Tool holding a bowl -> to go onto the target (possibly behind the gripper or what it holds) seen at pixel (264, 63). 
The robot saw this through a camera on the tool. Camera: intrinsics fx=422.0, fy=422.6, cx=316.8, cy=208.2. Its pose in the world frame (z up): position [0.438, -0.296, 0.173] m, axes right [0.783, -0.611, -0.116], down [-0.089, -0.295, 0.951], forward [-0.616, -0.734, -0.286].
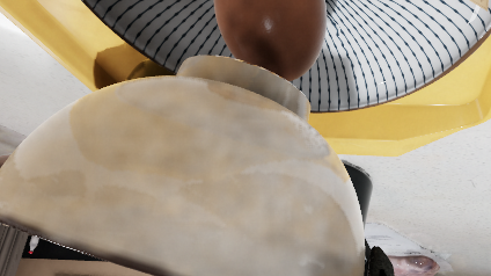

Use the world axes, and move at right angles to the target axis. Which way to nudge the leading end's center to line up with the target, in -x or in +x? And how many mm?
-x, 2 mm
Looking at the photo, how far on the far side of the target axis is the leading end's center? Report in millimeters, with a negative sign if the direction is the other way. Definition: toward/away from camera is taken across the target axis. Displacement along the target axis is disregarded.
-5
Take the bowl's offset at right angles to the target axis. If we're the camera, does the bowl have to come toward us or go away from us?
away from us
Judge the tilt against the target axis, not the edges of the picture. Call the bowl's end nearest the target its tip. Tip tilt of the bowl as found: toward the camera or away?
As found, the tip is tilted 11° toward the camera.
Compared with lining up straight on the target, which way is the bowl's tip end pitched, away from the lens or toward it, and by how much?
Toward the lens, 11°
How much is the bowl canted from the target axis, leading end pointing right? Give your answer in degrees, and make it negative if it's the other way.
5
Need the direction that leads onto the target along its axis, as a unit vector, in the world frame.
[0.00, 0.00, -1.00]
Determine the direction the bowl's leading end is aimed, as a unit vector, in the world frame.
[0.21, 0.05, -0.98]
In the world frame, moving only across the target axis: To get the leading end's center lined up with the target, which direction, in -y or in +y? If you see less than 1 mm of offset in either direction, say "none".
-y
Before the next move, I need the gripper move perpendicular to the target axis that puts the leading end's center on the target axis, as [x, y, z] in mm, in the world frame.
[-1.6, -6.6, 0.0]
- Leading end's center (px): [248, 87]
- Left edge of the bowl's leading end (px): [181, 66]
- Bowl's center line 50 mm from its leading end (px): [210, 223]
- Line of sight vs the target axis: 56°
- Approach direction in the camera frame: [0.12, -0.95, 0.29]
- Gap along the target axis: 15 mm
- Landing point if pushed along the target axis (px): [254, 52]
